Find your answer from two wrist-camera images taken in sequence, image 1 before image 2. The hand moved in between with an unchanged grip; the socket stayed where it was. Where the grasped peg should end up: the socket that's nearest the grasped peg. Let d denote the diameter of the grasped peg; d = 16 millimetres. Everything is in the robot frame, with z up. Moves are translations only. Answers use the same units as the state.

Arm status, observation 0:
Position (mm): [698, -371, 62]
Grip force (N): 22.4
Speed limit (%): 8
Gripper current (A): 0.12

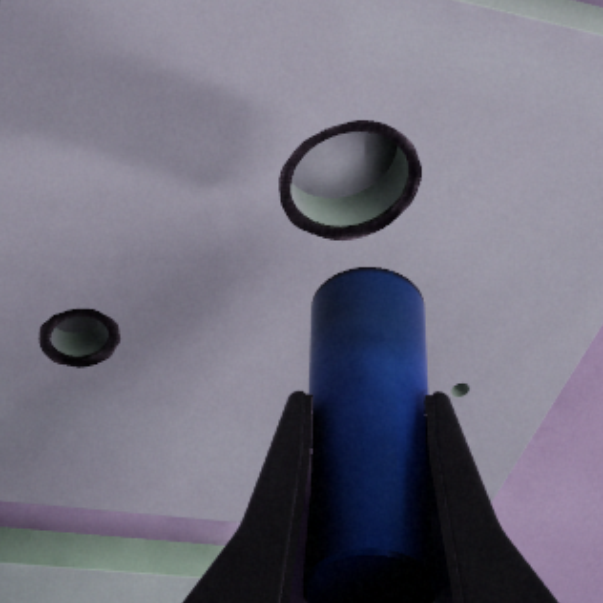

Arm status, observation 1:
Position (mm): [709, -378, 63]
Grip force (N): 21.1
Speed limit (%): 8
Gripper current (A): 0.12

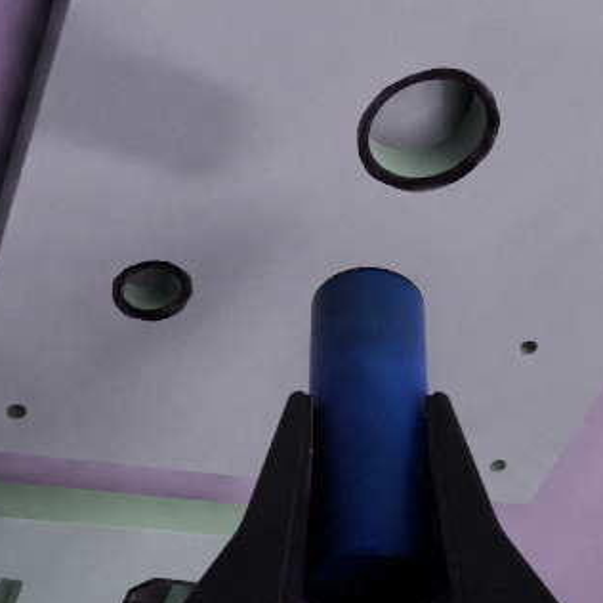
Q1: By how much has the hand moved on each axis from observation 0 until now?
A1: [11, -7, 1]

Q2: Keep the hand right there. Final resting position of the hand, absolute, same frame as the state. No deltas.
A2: [709, -378, 63]
